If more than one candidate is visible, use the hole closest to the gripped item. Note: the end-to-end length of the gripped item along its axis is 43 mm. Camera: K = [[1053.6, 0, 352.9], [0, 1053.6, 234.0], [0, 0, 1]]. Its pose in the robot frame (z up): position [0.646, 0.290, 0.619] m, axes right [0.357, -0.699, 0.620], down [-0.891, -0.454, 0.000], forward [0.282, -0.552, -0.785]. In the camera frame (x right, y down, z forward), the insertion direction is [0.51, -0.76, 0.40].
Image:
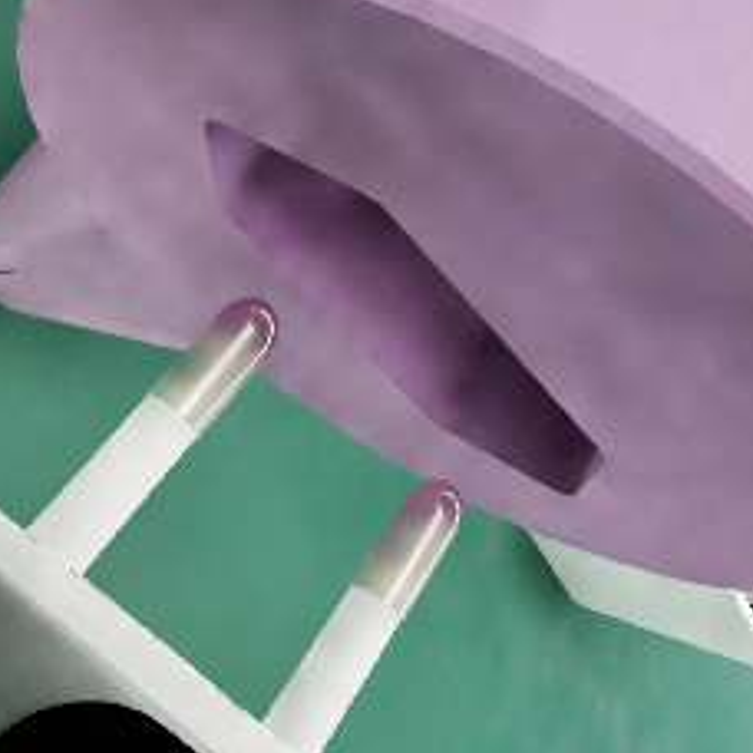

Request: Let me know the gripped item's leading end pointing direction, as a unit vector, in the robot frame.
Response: [0.95, -0.31, 0.03]
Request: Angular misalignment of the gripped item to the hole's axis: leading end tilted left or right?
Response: Right
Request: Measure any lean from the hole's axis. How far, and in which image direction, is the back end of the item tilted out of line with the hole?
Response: 4.6° to the left
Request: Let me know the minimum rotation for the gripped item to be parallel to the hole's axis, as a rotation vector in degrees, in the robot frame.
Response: [0, 2, 5]
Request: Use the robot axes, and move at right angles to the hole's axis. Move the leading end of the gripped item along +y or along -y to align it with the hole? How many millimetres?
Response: 5 mm +y
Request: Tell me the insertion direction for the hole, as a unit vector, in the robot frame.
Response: [0.97, -0.23, 0.00]
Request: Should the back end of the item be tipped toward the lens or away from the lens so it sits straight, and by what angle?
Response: Away from the lens, 1.5°
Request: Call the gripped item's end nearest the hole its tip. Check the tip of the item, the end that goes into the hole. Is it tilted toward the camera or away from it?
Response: Away from it
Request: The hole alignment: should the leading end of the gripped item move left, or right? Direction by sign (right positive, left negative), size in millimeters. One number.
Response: +1
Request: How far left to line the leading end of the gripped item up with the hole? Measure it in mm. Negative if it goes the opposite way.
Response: -1
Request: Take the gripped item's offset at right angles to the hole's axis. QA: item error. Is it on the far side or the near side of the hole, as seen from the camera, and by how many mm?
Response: Far side, 9 mm
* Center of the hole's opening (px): (412, 333)
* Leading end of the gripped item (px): (361, 398)
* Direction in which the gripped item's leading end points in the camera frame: [0.57, -0.71, 0.42]
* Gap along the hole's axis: 2 mm
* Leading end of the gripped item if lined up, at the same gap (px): (391, 366)
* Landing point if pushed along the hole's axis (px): (380, 368)
